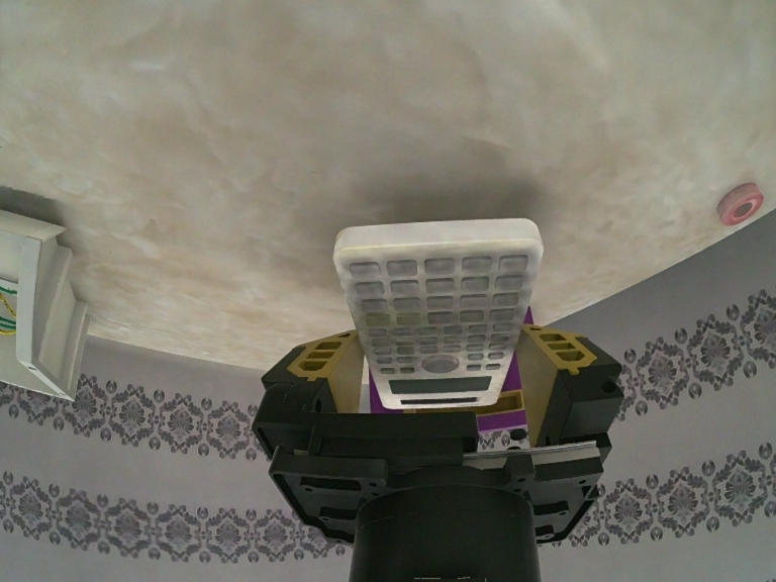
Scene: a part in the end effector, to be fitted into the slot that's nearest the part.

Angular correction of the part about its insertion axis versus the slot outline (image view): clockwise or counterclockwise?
counterclockwise

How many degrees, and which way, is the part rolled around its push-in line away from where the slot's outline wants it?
4° clockwise.

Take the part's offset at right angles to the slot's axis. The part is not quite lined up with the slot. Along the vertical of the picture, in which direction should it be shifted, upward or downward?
Downward

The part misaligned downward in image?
No

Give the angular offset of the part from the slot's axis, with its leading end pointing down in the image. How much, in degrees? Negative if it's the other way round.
11

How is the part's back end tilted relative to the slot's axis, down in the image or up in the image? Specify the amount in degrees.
Up, 11 degrees
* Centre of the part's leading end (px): [439, 400]
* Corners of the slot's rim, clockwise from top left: [413, 403], [520, 391], [522, 408], [415, 421]
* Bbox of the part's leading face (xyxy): [387, 390, 492, 409]
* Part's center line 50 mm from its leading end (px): [439, 370]
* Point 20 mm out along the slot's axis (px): [470, 402]
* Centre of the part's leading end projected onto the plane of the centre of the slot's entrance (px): [439, 403]
